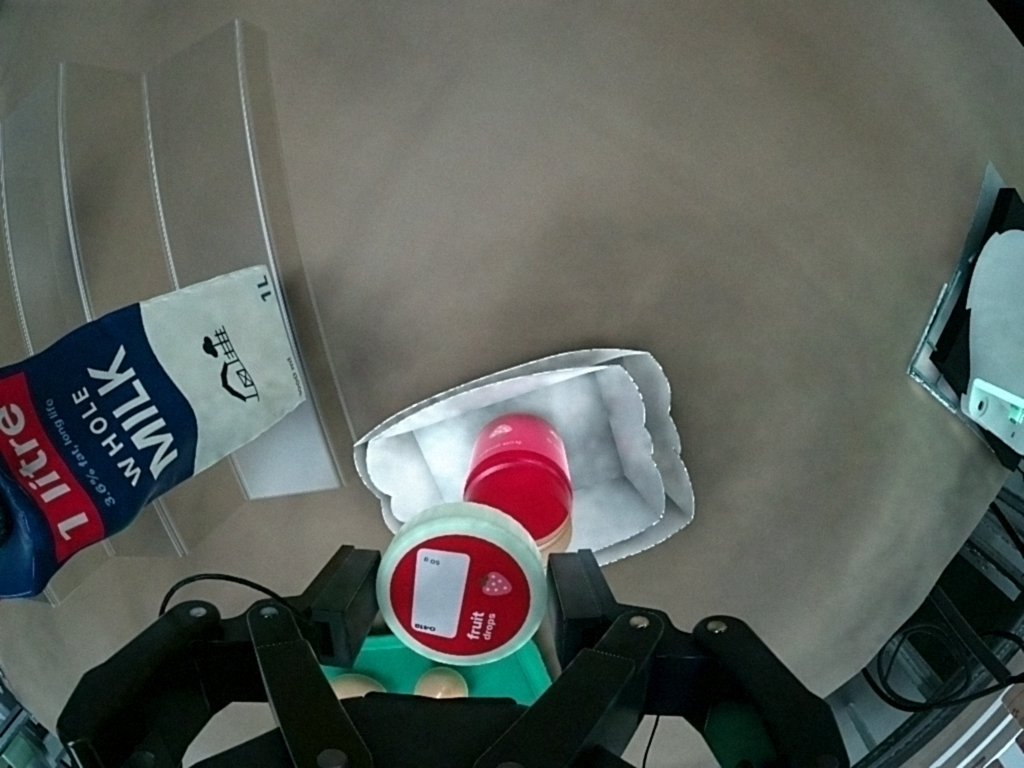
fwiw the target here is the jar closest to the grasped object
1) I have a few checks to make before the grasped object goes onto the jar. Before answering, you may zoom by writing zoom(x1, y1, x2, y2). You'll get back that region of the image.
zoom(340, 420, 670, 750)
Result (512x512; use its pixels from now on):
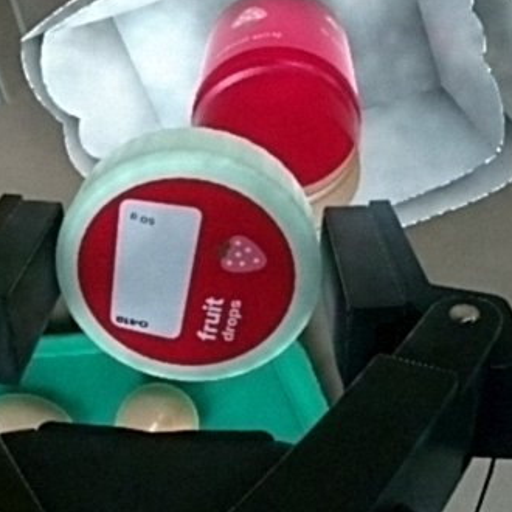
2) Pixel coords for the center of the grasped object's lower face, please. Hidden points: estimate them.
(192, 242)
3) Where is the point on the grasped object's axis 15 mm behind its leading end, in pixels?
(187, 272)
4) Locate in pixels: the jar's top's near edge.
(283, 100)
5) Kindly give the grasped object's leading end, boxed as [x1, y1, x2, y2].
[71, 126, 315, 342]
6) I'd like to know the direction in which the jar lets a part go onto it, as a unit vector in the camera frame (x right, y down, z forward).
[0.02, -0.29, 0.96]
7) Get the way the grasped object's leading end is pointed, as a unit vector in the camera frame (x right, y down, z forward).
[-0.03, -0.04, 1.00]
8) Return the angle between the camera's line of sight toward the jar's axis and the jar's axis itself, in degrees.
34.6°
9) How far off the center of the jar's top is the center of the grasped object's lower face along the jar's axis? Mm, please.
41 mm
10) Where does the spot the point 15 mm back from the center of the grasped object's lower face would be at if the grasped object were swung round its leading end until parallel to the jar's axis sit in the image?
(185, 286)
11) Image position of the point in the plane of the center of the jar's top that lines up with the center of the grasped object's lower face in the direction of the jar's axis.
(207, 147)
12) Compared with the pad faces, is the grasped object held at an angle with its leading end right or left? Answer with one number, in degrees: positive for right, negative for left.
0.5
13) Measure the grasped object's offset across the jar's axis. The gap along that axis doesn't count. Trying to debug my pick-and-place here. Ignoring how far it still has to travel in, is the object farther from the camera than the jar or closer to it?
Closer
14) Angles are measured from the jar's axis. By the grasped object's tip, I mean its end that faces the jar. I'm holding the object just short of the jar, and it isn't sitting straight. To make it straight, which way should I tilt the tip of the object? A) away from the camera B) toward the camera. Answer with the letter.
B
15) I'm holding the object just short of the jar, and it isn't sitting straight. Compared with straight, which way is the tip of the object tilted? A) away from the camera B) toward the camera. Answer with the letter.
A
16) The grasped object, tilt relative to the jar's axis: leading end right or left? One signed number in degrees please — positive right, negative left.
-1.2
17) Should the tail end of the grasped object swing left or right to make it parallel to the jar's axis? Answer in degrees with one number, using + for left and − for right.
1.2
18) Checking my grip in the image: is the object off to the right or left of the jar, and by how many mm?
Left, 19 mm
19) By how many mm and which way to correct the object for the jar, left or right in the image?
19 mm right
